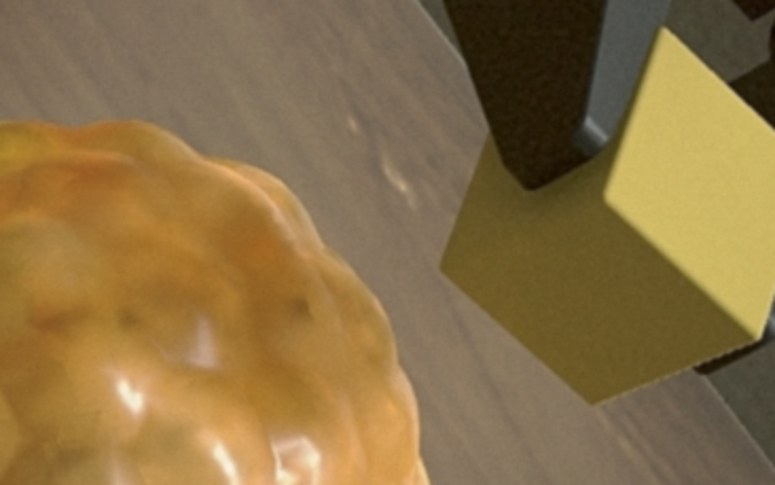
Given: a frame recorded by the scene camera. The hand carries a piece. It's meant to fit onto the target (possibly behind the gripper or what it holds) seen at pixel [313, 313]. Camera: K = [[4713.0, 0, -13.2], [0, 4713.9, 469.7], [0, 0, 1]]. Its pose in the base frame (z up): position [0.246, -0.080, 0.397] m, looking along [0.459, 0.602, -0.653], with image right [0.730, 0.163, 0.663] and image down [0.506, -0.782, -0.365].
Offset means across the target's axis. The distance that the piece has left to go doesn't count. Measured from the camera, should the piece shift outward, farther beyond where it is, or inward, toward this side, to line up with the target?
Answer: Inward
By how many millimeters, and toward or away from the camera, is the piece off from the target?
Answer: 5.9 mm away from the camera.
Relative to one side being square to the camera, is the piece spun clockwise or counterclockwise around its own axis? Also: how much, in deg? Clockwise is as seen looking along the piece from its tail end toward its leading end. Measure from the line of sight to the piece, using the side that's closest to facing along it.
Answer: counterclockwise, 35 deg
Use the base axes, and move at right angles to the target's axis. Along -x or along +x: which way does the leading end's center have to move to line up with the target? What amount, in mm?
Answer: -x, 8.5 mm
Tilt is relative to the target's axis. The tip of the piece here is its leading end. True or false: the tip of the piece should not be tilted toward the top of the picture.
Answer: True
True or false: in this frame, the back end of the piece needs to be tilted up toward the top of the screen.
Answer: True
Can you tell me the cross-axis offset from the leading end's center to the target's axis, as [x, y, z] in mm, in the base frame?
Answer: [-8.5, -0.8, 0.0]
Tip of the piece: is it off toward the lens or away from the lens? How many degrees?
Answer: Away from the lens, 7°
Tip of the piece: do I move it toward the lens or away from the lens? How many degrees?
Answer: Toward the lens, 7°
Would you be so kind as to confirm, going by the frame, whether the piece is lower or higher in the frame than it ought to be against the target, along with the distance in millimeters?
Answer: Lower, 6.2 mm
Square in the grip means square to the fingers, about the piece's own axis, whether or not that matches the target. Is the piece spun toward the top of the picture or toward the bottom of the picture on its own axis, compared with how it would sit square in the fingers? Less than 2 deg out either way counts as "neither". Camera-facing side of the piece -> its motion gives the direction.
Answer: down
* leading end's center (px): (544, 254)
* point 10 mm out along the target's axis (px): (379, 278)
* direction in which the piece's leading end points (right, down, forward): [-0.62, 0.27, 0.74]
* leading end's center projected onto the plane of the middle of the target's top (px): (368, 348)
